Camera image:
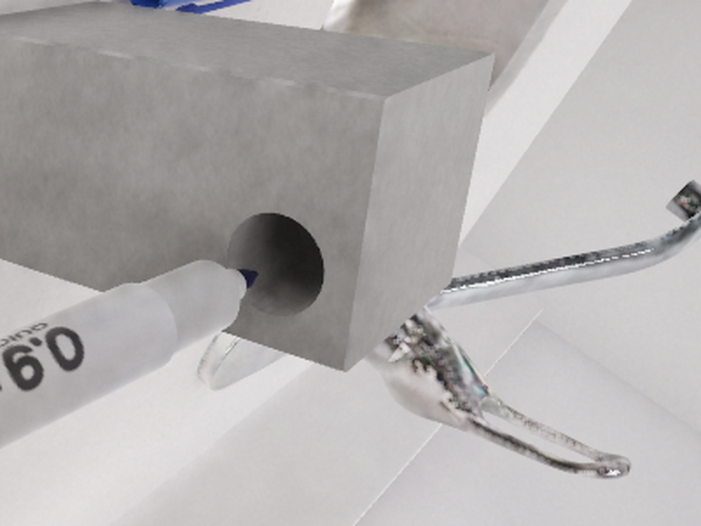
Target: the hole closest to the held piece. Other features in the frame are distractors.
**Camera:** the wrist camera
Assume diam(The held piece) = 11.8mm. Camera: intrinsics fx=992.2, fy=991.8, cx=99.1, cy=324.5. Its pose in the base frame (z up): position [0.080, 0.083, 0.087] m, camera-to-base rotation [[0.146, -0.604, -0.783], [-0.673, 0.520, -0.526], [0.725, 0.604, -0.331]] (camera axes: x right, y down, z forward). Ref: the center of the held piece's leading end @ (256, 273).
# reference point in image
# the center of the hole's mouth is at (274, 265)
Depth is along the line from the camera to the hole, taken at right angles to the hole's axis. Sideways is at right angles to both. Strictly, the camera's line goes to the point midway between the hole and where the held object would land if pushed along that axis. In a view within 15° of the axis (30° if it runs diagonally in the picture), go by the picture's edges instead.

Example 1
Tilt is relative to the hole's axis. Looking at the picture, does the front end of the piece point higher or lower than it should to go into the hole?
lower

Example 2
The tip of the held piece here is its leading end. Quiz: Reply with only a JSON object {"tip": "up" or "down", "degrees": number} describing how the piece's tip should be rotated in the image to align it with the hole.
{"tip": "up", "degrees": 3.3}

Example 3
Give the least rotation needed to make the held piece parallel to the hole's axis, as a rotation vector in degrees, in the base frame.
[2, -1, 3]

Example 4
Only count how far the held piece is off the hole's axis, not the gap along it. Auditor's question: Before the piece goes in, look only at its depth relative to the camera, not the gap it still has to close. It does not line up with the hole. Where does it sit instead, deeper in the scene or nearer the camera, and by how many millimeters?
Nearer the camera, 1.8 mm

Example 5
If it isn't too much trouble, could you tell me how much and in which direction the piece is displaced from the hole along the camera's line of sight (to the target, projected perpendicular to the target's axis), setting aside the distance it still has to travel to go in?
1.8 mm toward the camera

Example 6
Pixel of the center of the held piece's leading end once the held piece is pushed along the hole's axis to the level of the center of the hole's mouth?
(281, 258)

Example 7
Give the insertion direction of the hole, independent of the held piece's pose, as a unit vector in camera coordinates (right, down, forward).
[0.60, -0.33, 0.73]

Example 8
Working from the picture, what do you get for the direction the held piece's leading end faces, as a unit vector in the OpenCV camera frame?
[0.62, -0.27, 0.74]

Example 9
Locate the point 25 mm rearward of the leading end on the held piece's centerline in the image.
(161, 317)

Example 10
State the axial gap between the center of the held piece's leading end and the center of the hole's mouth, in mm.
8.1

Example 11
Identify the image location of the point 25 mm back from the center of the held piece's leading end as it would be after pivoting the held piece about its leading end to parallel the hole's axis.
(163, 328)

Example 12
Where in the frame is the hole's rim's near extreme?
(315, 240)

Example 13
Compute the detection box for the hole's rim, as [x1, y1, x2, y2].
[227, 212, 324, 316]

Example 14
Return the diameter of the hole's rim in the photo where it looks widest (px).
108

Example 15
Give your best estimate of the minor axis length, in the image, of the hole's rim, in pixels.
92
